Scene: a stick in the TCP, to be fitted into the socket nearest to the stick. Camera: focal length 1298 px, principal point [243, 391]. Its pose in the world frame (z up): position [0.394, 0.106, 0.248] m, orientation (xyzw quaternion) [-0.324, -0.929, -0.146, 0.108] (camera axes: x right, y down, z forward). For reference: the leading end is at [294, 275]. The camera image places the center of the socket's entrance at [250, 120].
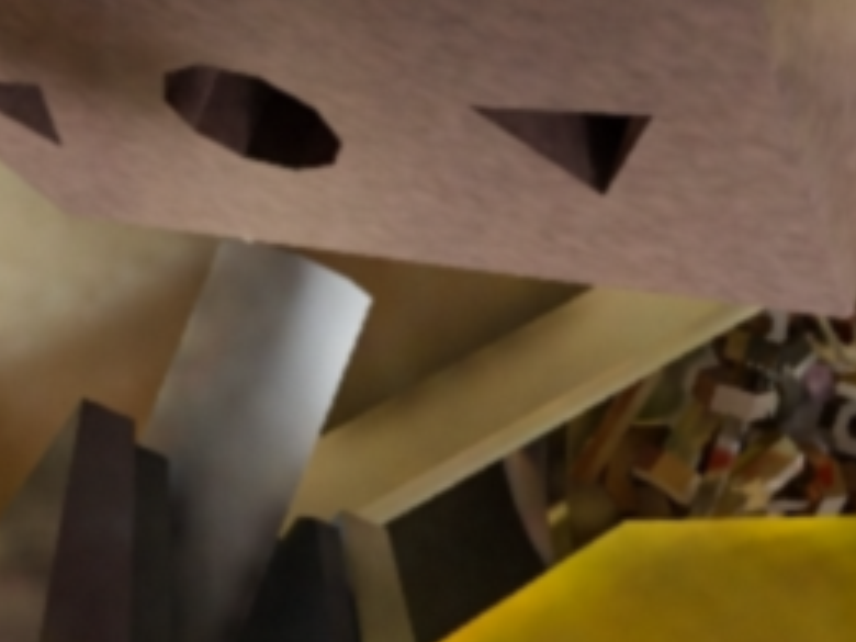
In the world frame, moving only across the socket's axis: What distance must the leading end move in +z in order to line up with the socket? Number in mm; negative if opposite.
-3.4
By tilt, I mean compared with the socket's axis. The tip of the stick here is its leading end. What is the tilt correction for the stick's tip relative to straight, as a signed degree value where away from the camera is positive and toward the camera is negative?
+5°
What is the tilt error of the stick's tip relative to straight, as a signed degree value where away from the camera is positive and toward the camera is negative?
-5°
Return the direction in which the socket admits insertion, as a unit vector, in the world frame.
[-0.87, -0.40, -0.28]
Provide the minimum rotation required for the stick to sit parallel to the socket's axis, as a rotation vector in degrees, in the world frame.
[2, -4, -1]
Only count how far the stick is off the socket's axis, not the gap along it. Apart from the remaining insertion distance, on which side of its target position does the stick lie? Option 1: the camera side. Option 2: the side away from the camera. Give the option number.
1
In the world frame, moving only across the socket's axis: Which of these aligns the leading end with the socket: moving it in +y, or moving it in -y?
-y
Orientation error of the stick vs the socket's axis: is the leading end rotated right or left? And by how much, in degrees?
0 deg
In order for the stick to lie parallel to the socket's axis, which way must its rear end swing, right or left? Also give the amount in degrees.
0 deg
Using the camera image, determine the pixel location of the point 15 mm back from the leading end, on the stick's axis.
[220, 461]
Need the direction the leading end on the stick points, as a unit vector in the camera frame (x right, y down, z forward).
[0.37, -0.92, 0.13]
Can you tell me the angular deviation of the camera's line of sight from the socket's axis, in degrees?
66
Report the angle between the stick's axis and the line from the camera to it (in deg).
77
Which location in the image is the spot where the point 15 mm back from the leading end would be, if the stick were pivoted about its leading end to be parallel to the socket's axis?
[222, 459]
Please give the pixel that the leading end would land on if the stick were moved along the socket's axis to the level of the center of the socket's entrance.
[343, 151]
